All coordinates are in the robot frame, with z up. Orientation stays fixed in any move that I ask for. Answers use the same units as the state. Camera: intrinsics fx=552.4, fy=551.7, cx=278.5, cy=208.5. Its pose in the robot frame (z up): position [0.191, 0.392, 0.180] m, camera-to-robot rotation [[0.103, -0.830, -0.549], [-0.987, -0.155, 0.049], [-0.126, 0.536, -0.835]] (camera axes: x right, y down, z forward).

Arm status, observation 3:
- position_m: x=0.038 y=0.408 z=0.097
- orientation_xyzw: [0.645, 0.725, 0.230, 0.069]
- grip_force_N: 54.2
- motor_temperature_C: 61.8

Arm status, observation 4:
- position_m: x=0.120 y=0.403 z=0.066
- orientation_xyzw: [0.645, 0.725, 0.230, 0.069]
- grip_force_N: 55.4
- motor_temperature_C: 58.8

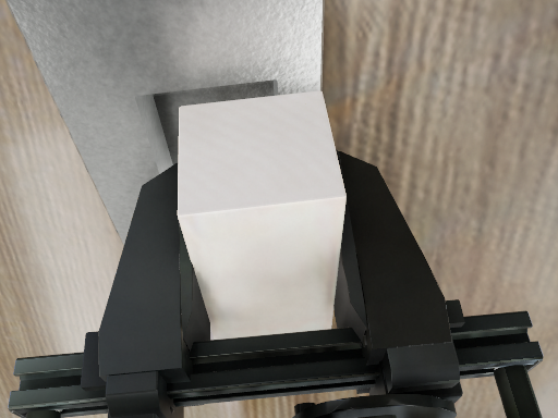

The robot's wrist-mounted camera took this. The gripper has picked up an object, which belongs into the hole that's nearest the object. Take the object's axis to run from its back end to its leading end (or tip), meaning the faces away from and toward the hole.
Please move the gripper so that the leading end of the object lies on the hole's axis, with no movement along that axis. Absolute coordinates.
x=0.116 y=0.411 z=0.067
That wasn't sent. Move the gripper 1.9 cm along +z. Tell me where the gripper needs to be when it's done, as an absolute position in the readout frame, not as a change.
x=0.120 y=0.403 z=0.085
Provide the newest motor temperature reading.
58.8 C
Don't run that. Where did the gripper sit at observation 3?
x=0.038 y=0.408 z=0.097
